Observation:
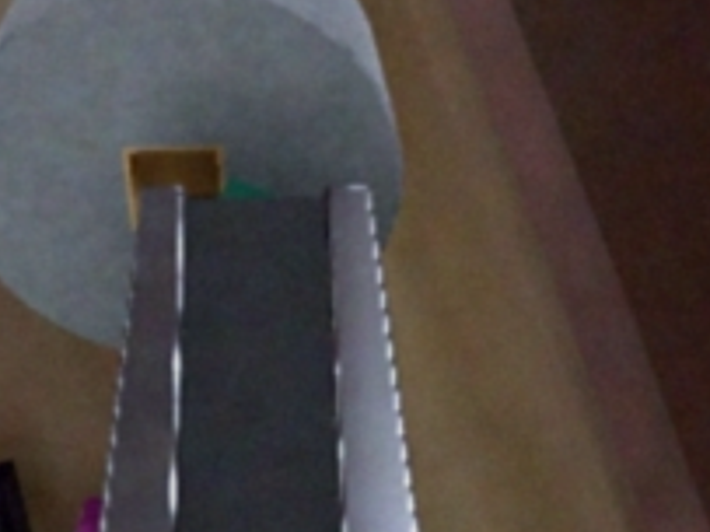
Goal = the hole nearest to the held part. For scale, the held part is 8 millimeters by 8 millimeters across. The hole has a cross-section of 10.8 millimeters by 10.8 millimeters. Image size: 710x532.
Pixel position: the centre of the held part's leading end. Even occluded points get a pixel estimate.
(245, 213)

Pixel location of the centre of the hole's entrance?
(175, 189)

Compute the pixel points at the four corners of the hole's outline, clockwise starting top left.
(127, 152), (217, 149), (222, 224), (135, 227)

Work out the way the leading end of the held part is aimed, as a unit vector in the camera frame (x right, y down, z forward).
[0.03, -0.50, 0.87]

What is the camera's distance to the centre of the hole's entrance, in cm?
12.6 cm

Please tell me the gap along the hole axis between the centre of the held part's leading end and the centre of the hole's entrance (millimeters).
2.3 mm

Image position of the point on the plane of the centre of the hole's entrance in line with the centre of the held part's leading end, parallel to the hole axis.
(245, 203)

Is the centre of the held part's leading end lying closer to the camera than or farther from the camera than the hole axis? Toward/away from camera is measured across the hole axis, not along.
farther

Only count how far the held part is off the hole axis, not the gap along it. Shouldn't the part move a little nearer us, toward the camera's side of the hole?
Yes

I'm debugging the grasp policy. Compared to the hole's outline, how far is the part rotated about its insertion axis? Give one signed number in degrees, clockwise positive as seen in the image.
28°

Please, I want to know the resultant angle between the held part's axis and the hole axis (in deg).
1 degree
